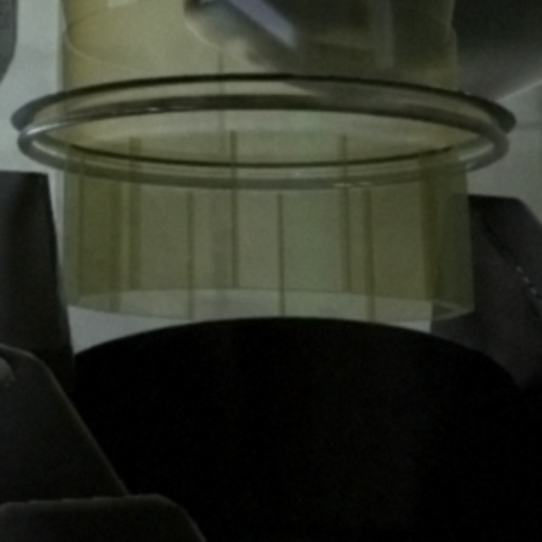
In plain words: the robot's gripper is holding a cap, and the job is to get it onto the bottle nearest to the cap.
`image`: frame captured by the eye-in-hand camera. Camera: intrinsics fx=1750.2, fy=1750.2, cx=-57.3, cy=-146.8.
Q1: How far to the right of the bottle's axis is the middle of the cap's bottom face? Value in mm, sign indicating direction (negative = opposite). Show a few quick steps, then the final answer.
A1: Leading end at (266, 404), bottle at (261, 308)
Gap along the axis ≈ 7.9 mm
Pushed straight on, it lands at (264, 308)
Its miss has a component of 3.4 px right
Scale that way ≈ 11.87 px/mm
Offset = 3.4 / 11.87 = 0.3 mm
=> +0.3
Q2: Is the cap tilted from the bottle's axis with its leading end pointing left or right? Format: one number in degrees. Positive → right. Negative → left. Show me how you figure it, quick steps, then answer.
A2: Leading end at (266, 404)
10 mm back along its center line: (275, 527)
If it were straight, that would be at (269, 532)
The difference has a component of 6.0 px right
At about 12.5 px/mm, that's 6.0 / 12.5 = 0.5 mm
Its rear end leans asin(0.5 / 10) = 3° that way, so its leading end points left
=> -3
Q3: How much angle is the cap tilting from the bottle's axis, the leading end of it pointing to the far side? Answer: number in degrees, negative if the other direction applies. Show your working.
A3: If it were straight, the cap would be seen about 88° from end-on
It's seen about 71° from end-on
Its rear end leans 88 - 71 = 17° to the near side, so its leading end points to the far side
=> +17
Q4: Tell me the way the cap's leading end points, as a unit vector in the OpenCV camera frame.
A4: [0.03, -0.81, 0.59]
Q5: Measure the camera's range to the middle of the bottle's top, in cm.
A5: 15.7 cm
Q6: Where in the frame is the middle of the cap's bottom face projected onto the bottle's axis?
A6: (263, 404)
